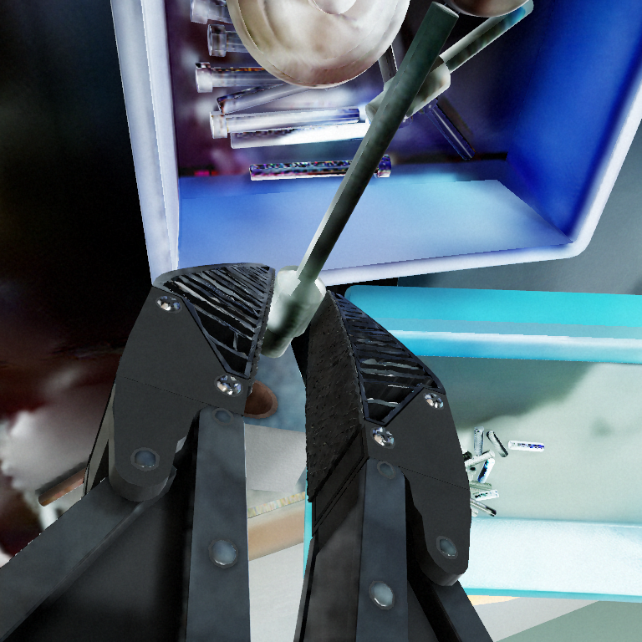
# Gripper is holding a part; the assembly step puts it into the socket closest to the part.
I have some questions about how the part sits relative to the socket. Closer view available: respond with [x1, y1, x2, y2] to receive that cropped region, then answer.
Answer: [120, 160, 420, 460]
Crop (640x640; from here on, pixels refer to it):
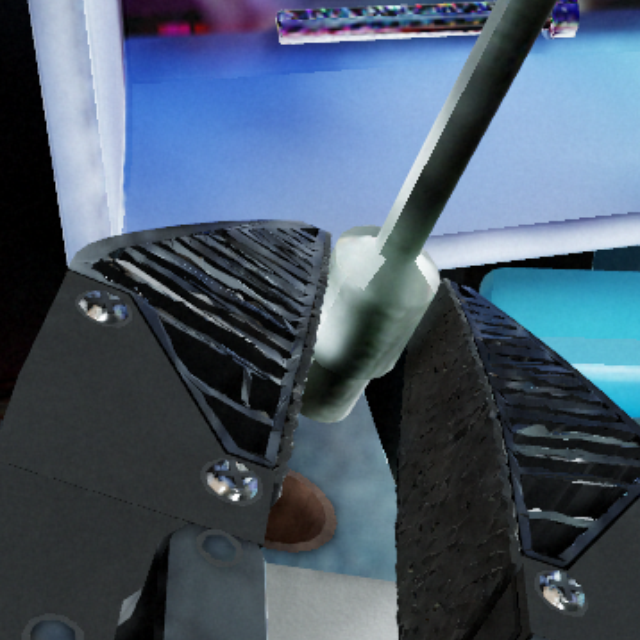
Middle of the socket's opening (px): [271, 503]
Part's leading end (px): [319, 395]
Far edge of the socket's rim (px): [285, 472]
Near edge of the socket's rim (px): [256, 536]
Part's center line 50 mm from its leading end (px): [443, 157]
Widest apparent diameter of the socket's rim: 116 px
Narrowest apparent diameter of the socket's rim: 68 px
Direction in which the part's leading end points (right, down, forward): [-0.39, 0.65, 0.65]
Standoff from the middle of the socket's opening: 20.5 mm
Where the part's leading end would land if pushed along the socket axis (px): [275, 492]

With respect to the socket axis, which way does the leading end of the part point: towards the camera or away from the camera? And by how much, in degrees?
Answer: Away, 15.7 degrees

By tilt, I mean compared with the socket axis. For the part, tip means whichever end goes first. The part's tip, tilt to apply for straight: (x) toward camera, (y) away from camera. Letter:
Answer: x

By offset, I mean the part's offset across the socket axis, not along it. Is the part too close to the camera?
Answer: No.
